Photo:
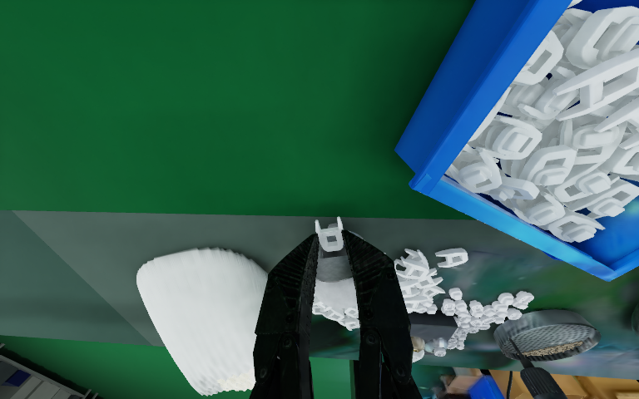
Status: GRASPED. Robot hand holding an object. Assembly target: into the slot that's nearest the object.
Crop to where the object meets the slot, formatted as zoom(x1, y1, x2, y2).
zoom(290, 190, 390, 290)
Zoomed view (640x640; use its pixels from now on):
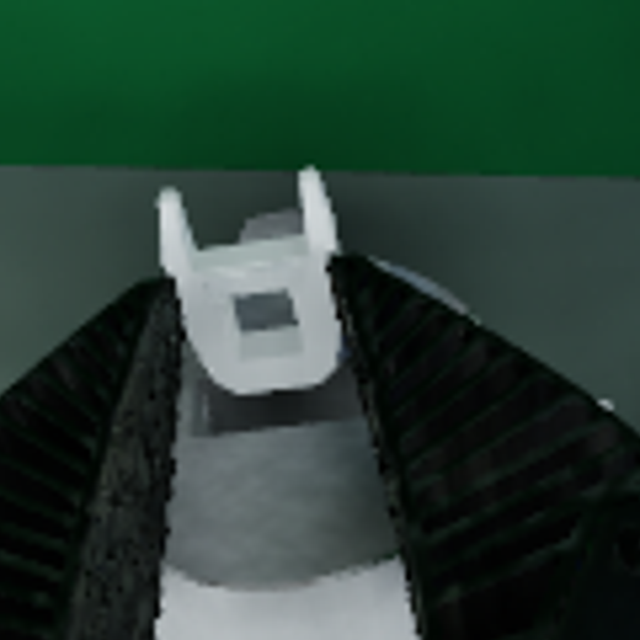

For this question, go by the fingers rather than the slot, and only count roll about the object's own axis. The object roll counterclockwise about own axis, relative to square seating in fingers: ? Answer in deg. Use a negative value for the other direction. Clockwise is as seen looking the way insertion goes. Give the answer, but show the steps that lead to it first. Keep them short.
Across its leading end, its midline runs from (227, 383) to (330, 370)
Square in the fingers, that would run from (227, 383) to (330, 370)
So it's rolled about 0°
=> 0

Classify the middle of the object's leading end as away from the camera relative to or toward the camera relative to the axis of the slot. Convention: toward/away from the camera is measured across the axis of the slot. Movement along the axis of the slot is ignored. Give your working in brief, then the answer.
Leading end at (278, 376), slot at (283, 396)
Gap along the axis ≈ 2.3 mm
Pushed straight in, it lands at (282, 388)
Its miss has a component of 8.3 px away from the camera
Scale that way ≈ 5.31 px/mm
Offset = 8.3 / 5.31 = 1.6 mm
=> away

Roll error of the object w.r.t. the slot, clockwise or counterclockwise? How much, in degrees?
1° counterclockwise

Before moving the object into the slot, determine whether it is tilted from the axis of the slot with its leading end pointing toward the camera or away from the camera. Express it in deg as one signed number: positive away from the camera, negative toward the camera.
-9

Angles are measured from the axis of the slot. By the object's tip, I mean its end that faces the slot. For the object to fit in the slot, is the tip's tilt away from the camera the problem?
No
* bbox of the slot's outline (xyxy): [188, 355, 382, 438]
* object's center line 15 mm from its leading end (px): (258, 286)
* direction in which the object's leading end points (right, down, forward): [0.21, 0.91, 0.36]
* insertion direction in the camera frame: [0.23, 0.83, 0.50]
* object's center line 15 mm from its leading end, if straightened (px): (256, 297)
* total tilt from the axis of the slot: 9°
